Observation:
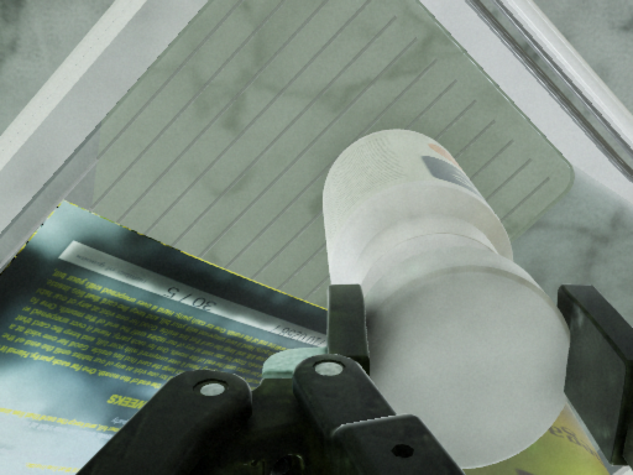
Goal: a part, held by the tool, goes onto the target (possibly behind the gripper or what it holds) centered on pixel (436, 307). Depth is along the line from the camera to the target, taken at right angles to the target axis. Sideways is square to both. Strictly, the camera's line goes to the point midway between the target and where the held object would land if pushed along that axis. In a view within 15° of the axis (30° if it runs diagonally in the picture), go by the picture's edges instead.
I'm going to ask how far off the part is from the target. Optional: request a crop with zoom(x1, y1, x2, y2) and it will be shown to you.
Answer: zoom(250, 125, 600, 475)
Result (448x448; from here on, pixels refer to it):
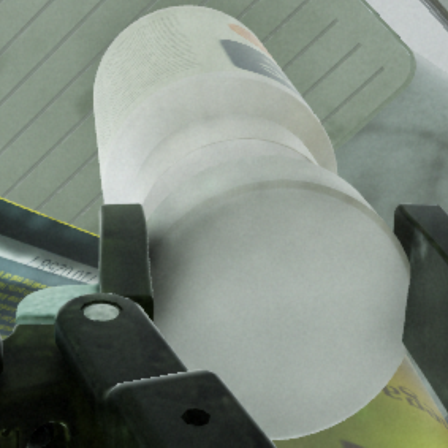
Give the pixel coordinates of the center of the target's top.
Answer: [238, 234]
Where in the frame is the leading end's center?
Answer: [258, 279]
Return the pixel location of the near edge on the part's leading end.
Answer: [212, 164]
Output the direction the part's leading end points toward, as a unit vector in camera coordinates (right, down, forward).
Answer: [0.00, -0.26, 0.97]
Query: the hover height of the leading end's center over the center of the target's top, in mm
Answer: 19
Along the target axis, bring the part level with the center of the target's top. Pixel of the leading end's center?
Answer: [240, 233]
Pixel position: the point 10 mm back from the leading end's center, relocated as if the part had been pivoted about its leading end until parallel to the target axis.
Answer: [270, 308]
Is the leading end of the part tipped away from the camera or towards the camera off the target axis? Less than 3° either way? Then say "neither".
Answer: away
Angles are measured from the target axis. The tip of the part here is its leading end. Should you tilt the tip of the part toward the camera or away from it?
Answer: toward
